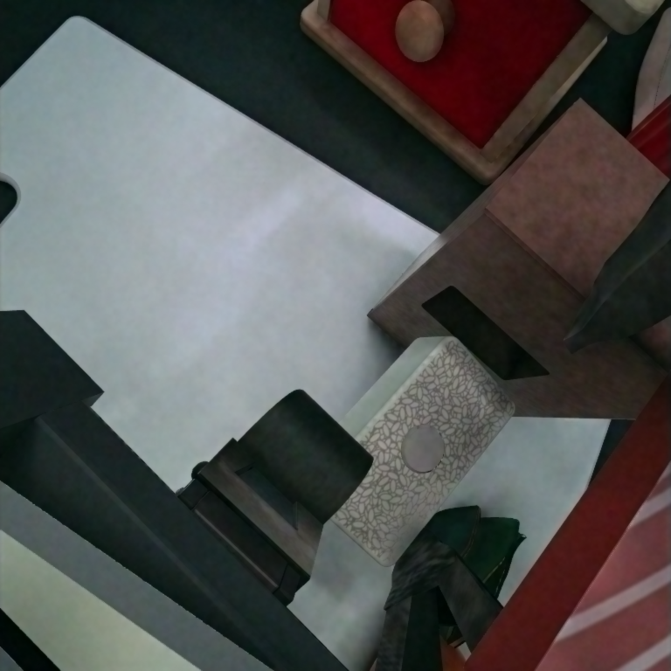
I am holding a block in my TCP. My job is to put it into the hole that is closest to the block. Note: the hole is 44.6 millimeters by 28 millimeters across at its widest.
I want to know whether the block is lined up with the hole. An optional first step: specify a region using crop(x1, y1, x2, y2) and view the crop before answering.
crop(250, 180, 620, 550)
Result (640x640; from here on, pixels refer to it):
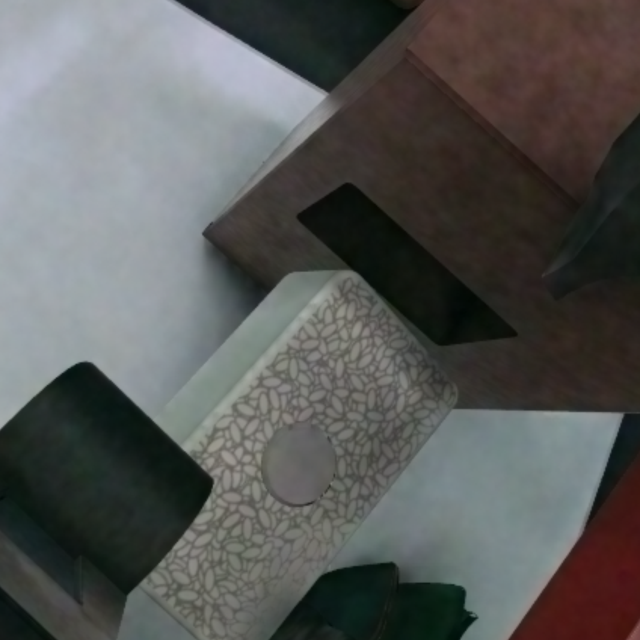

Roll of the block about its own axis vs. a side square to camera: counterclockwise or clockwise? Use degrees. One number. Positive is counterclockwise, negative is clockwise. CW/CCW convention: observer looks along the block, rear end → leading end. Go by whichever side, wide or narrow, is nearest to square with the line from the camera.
-28

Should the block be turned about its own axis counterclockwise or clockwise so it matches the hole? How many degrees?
counterclockwise, 11°

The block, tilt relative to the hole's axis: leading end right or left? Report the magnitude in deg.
right, 2°

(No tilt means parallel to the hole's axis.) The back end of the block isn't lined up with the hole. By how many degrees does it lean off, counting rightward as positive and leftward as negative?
-2°

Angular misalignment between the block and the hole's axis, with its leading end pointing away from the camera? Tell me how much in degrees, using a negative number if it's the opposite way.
-1

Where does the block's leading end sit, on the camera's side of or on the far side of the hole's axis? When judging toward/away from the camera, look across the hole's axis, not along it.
far side

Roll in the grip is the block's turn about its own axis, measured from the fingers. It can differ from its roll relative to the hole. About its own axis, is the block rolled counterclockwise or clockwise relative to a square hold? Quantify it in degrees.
clockwise, 11°

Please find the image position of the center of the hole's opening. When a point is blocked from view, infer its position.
(397, 271)

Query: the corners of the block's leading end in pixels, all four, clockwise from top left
(296, 267), (354, 264), (465, 390), (395, 377)

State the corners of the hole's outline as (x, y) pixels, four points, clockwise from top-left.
(293, 216), (349, 180), (521, 336), (438, 346)

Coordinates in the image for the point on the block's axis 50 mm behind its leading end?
(229, 505)

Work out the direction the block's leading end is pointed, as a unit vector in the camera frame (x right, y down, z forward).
[0.67, -0.71, 0.23]

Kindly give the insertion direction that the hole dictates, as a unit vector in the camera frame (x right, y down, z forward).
[0.64, -0.72, 0.25]

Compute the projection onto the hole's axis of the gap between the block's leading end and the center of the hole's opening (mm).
8.9 mm

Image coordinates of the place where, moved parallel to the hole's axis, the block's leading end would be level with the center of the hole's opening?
(399, 296)

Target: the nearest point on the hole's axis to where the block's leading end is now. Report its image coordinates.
(373, 302)
